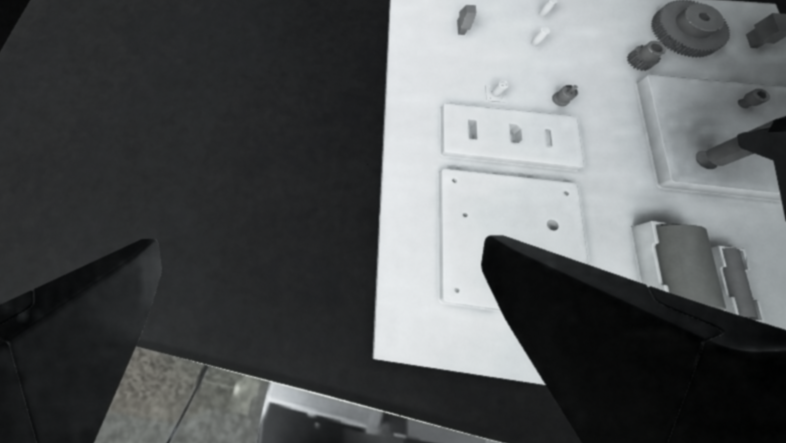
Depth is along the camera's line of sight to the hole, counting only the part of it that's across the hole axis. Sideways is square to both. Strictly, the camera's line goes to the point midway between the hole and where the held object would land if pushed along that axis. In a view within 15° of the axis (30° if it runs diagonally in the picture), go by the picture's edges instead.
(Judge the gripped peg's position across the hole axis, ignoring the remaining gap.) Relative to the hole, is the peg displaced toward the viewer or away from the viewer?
Toward the viewer
